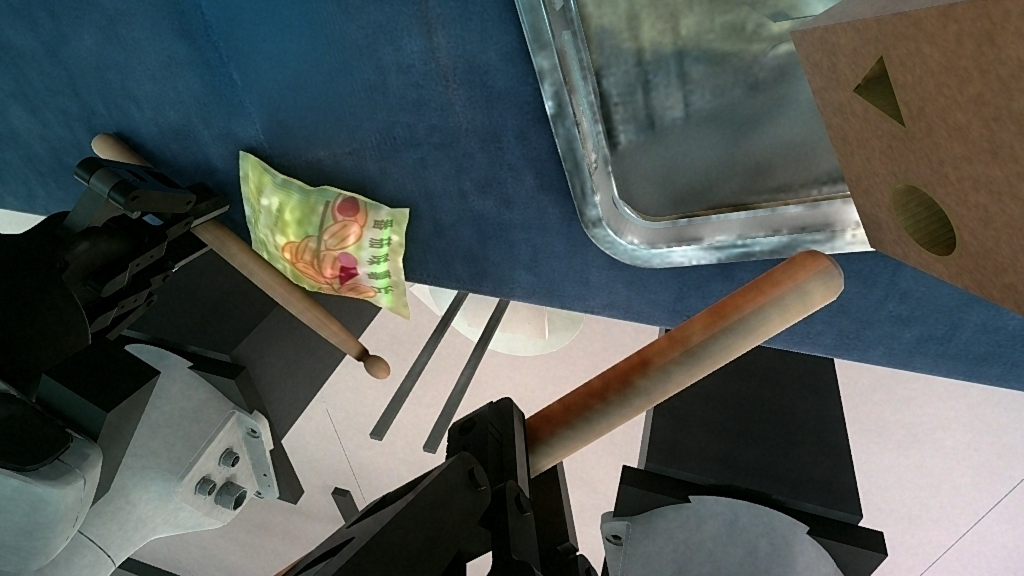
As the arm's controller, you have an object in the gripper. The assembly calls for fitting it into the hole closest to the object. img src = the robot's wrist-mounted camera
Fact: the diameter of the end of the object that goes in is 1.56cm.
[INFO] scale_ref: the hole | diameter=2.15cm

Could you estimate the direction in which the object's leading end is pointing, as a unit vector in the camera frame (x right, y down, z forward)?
[0.83, -0.54, -0.15]
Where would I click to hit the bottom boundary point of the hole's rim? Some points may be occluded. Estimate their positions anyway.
(948, 255)
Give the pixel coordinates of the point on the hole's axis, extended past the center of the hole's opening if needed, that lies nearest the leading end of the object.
(836, 264)
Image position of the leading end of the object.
(833, 265)
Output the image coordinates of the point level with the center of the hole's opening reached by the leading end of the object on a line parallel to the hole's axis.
(918, 221)
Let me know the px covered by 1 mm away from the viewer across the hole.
2.0
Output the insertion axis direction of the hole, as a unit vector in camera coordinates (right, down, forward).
[0.86, -0.49, -0.17]
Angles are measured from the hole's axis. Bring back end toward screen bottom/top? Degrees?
Toward screen top, 4°
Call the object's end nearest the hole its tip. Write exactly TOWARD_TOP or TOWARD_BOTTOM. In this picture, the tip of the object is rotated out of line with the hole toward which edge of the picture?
TOWARD_TOP
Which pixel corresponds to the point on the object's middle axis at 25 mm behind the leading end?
(751, 314)
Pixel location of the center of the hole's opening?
(922, 220)
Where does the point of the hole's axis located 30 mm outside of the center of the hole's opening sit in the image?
(813, 276)
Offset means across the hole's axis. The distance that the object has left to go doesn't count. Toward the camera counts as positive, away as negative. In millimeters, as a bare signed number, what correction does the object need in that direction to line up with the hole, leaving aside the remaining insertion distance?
2.3
